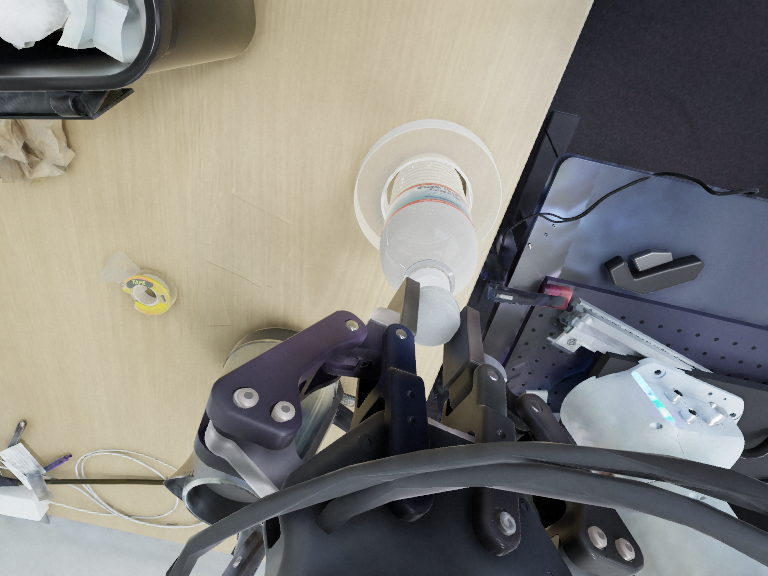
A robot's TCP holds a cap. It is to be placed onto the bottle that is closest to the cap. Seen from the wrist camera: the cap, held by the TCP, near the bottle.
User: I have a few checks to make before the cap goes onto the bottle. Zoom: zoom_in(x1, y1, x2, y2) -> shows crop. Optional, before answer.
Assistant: zoom_in(390, 250, 500, 360)
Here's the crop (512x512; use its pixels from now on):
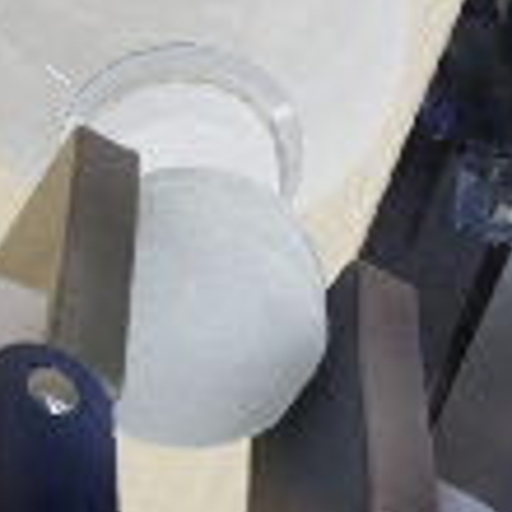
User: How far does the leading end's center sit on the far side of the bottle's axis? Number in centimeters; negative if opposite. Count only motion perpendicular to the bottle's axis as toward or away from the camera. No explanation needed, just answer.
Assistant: -0.21
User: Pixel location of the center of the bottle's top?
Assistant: [182, 204]
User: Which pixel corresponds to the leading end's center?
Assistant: [186, 284]
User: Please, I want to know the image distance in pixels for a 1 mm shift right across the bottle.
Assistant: 8.8
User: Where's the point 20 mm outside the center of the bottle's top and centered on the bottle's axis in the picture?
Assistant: [183, 304]
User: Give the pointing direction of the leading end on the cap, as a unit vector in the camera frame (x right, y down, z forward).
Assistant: [0.07, -0.46, 0.88]
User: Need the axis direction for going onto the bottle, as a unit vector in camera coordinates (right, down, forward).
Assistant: [0.09, -0.51, 0.86]
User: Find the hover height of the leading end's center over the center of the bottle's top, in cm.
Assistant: 1.95
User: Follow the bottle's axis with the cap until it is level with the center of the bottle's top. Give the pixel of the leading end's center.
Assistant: [184, 188]
